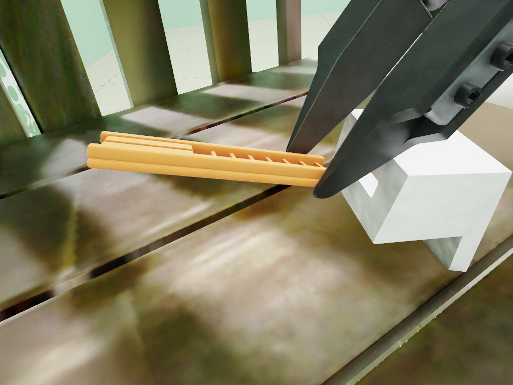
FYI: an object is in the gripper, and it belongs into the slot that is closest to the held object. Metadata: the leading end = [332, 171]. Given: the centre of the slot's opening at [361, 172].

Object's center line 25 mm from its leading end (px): [260, 164]
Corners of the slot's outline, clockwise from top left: [351, 148], [378, 182], [371, 198], [346, 163]
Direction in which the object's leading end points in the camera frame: [0.96, 0.07, 0.28]
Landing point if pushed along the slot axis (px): [360, 171]
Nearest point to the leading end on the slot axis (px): [332, 172]
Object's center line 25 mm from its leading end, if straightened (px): [259, 173]

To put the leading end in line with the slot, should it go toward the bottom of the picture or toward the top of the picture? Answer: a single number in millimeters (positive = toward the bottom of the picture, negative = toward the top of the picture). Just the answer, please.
0

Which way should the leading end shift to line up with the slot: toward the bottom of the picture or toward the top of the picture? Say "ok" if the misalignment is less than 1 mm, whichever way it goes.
ok

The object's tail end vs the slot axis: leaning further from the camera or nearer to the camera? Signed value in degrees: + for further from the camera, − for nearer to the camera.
-2

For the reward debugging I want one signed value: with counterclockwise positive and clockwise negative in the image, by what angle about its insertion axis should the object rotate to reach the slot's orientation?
-19°

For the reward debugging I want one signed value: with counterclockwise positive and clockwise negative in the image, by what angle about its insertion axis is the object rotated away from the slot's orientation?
19°

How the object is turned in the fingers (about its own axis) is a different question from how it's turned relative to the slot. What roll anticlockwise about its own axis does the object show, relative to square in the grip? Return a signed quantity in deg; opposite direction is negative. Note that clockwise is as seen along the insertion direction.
+17
